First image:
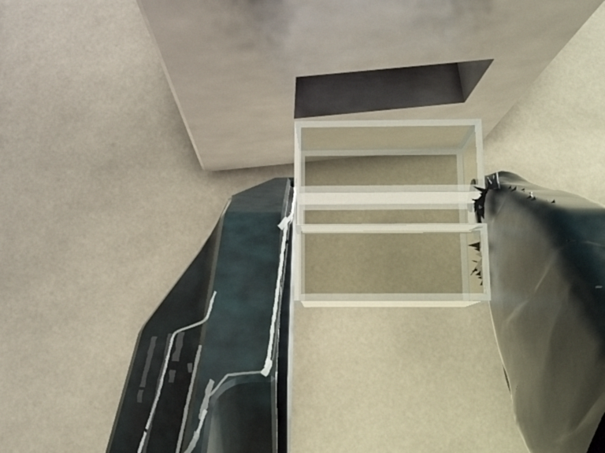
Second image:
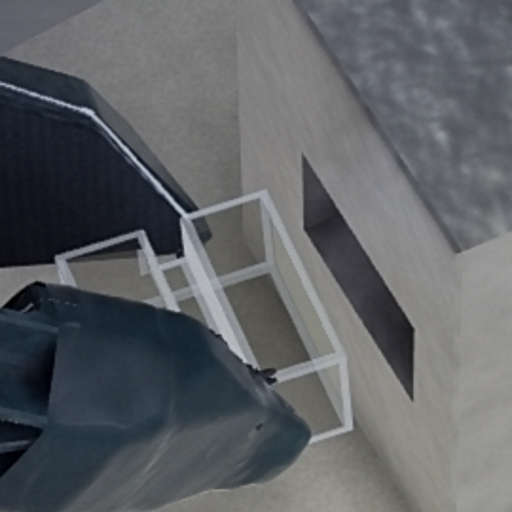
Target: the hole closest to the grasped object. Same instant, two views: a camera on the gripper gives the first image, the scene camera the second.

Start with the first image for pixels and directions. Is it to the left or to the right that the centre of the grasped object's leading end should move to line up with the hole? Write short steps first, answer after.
Leading end at [383, 136], hole at [387, 90]
Gap along the axis ≈ 6.3 mm
Pushed straight in, it lands at [378, 100]
Its miss has a component of 10.4 px to the left
Scale that way ≈ 6.11 px/mm
Offset = 10.4 / 6.11 = 1.7 mm
So: Right

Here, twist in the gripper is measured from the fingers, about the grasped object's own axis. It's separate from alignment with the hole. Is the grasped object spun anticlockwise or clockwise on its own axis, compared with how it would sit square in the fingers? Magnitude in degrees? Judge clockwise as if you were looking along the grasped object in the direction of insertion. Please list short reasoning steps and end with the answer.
Across its leading end, its midline runs from [297, 137] to [470, 135]
Square in the fingers, that would run from [297, 135] to [469, 136]
So it's rolled about 3° anticlockwise
So: 3° anticlockwise

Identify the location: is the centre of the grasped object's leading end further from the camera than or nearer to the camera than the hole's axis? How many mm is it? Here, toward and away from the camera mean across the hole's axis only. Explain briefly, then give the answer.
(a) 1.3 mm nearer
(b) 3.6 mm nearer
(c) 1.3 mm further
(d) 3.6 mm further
The first image: leading end at [383, 136], hole at [387, 90]
The second image: leading end at [309, 308], hole at [357, 277]
Let g be the gap along the axis, d the offset away from the first image's camera, and s the offset to the right in the first image
s ≈ -1.7 mm
In the first image it looks 7.2 mm out along the axis: 0.92 g + 0.39 d = 7.2
In the second image it looks 1.3 mm across the axis (down is positive): 0.7 d + 0.71 s = 1.3
Solving: g = 6.3 mm, d = 3.6 mm
So: d

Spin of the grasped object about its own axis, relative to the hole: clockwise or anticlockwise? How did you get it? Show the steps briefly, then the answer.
Across its leading end, its midline runs from [297, 137] to [470, 135]
Matched to the hole, that would run from [297, 134] to [469, 137]
So it's rolled about 4° anticlockwise
So: Anticlockwise

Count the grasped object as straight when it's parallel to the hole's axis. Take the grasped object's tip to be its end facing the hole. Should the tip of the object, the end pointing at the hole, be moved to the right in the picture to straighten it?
No

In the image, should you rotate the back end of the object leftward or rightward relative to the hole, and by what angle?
Rightward, 7°

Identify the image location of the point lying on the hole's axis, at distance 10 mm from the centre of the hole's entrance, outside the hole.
[396, 148]

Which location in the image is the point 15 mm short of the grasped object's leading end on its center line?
[385, 224]

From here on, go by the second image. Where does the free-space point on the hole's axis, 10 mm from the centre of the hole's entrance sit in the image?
[285, 307]

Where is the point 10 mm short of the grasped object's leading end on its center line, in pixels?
[234, 333]

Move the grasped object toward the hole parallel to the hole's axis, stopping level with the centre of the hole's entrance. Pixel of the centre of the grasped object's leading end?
[354, 290]
